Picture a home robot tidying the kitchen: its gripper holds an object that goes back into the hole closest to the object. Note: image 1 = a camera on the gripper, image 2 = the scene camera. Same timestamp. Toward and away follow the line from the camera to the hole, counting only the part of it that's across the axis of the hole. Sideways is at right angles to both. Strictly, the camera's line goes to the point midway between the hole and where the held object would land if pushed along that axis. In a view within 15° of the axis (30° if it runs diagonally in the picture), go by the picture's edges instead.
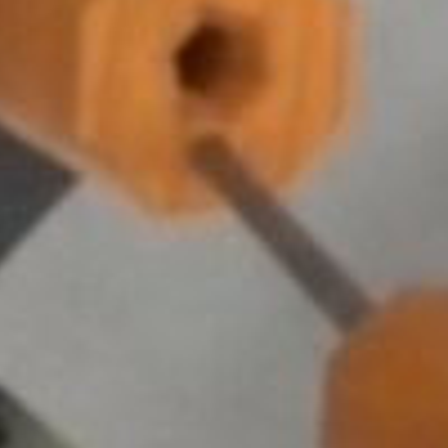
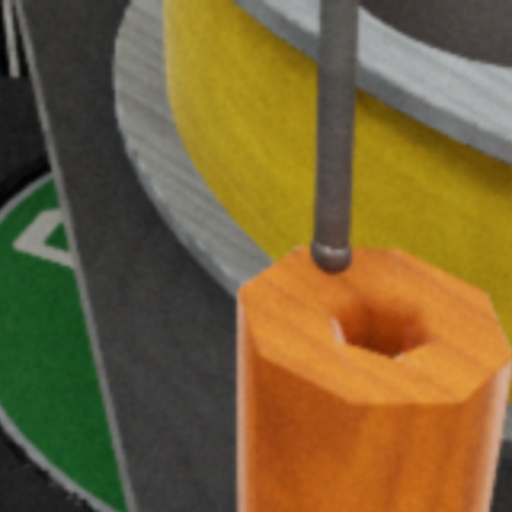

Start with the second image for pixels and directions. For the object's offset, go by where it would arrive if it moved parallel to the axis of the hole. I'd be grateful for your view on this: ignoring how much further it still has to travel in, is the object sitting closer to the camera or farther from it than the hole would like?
farther

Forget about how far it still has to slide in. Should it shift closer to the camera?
Yes

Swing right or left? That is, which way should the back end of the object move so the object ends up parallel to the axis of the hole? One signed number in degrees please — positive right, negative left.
+1

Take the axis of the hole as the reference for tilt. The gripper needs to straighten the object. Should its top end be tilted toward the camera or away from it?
toward

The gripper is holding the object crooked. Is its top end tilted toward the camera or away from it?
away

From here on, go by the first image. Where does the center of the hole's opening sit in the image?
x=218, y=66

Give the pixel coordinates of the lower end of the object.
x=204, y=148

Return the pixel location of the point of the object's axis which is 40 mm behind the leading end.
x=382, y=345

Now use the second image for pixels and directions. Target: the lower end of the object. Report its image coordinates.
x=331, y=272

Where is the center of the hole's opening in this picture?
x=378, y=321

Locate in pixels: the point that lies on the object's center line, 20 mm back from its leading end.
x=338, y=21

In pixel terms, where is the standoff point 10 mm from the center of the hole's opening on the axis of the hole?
x=387, y=214

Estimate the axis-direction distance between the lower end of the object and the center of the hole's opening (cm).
0.12 cm

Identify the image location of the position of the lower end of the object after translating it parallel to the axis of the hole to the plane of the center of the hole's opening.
x=330, y=285

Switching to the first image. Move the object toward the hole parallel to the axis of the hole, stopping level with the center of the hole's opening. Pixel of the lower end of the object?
x=197, y=145

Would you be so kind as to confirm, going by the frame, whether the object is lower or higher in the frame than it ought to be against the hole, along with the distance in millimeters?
Lower, 5.8 mm

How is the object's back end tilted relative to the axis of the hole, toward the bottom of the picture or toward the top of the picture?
down

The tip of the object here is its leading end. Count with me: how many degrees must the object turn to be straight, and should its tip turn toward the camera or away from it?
3 degrees, toward the camera.

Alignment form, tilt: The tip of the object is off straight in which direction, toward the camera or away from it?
The tip is off straight by 3° away from the camera.
